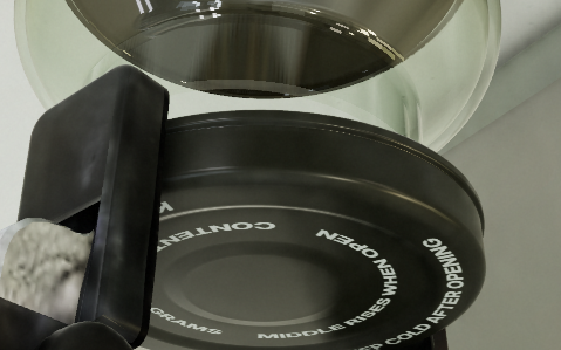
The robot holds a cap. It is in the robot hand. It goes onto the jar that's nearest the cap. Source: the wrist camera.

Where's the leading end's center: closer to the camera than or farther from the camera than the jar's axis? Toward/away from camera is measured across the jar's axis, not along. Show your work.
Leading end at (260, 234), jar at (242, 197)
Gap along the axis ≈ 9.1 mm
Pushed straight on, it lands at (263, 186)
Its miss has a component of 11.9 px closer to the camera
Scale that way ≈ 3.34 px/mm
Offset = 11.9 / 3.34 = 3.6 mm
=> closer

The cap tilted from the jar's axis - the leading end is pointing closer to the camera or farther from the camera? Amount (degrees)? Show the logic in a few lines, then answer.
Leading end at (260, 234)
10 mm back along its center line: (260, 292)
If it were straight, that would be at (258, 291)
The difference has a component of 1.4 px farther from the camera
At about 3.06 px/mm, that's 1.4 / 3.06 = 0.5 mm
Its back end leans asin(0.5 / 10) = 3° that way, so its leading end points closer to the camera
=> 3 deg closer

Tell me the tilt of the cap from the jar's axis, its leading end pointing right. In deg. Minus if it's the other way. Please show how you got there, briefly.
Leading end at (260, 234)
10 mm back along its center line: (260, 292)
If it were straight, that would be at (258, 291)
The difference has a component of 2.4 px right
At about 6.62 px/mm, that's 2.4 / 6.62 = 0.4 mm
Its back end leans asin(0.4 / 10) = 2° that way, so its leading end points left
=> -2

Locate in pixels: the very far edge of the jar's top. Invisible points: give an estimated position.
(238, 282)

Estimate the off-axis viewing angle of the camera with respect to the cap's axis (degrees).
62

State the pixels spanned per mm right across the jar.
6.0

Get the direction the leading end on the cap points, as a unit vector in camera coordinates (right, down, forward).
[0.05, -0.82, 0.57]

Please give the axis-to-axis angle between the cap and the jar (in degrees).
3
